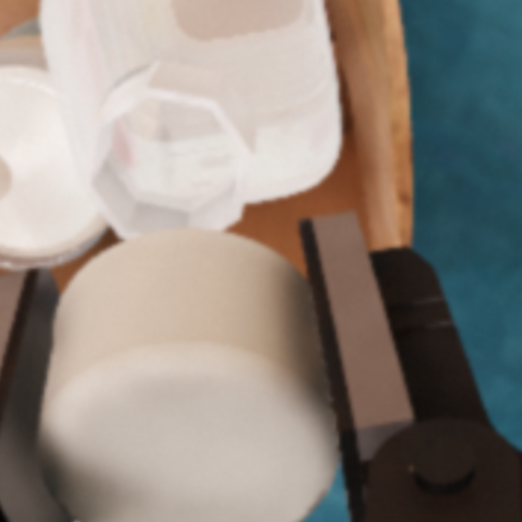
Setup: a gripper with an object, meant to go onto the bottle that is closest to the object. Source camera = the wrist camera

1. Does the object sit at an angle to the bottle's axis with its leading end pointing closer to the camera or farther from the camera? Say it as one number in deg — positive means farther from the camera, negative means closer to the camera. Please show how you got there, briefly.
If it were straight, the object would be seen about 31° from end-on
It's seen about 40° from end-on
Its rear end leans 40 - 31 = 9° farther from the camera, so its leading end points closer to the camera
Answer: -9

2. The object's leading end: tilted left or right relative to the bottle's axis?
Left

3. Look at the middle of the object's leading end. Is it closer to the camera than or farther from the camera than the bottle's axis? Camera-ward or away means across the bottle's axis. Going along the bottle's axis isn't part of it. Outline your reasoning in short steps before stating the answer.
Leading end at [189, 341], bottle at [166, 172]
Gap along the axis ≈ 35.2 mm
Pushed straight on, it lands at [212, 224]
Its miss has a component of 38.8 px farther from the camera
Scale that way ≈ 6.17 px/mm
Offset = 38.8 / 6.17 = 6.3 mm
Answer: Farther

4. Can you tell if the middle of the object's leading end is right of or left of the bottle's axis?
Right

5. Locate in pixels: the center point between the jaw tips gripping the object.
[186, 336]

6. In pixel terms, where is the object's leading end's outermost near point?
[225, 230]

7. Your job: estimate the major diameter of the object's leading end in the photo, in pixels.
272

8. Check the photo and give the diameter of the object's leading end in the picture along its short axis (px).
209

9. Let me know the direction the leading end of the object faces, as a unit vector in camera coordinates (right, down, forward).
[0.04, -0.60, 0.80]

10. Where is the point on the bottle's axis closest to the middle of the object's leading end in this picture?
[130, 276]

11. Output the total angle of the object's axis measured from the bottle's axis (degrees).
11
